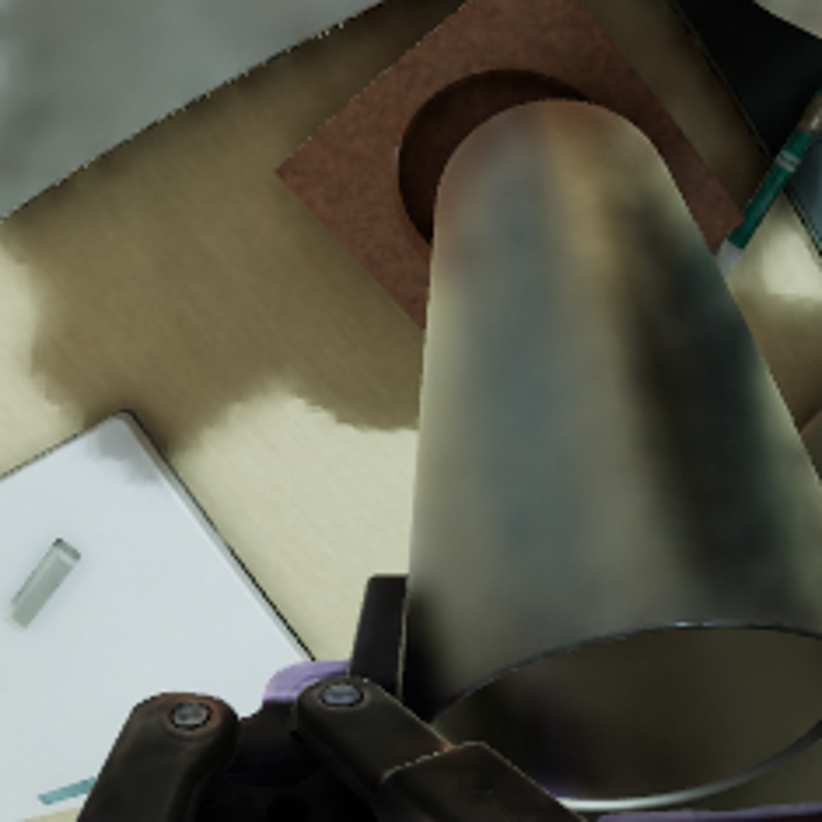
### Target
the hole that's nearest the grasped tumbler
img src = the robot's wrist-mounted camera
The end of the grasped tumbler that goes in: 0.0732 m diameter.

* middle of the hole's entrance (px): [509, 185]
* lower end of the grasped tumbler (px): [554, 207]
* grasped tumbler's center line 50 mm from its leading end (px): [571, 291]
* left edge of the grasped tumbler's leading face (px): [437, 207]
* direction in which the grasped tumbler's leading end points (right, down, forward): [0.00, -0.66, 0.75]
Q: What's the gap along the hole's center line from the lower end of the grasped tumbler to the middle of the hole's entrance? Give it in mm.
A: Can't tell exactly when looking along the axis: roughly 0 to 26 mm. A side view would help.
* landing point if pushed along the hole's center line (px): [552, 197]
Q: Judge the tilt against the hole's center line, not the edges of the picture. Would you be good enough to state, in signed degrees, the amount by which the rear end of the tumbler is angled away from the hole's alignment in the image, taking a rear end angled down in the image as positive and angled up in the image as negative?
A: +11°
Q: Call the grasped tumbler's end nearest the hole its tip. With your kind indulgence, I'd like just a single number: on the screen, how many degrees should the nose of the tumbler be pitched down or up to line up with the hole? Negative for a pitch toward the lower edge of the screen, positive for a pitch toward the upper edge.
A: -11°
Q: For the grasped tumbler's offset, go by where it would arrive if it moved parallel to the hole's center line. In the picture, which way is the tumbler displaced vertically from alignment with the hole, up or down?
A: Down
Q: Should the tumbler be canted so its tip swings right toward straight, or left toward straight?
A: Right
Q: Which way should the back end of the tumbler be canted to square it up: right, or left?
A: It should be canted left.
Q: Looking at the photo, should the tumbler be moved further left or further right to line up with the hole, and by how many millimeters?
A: Further left, 14.0 mm
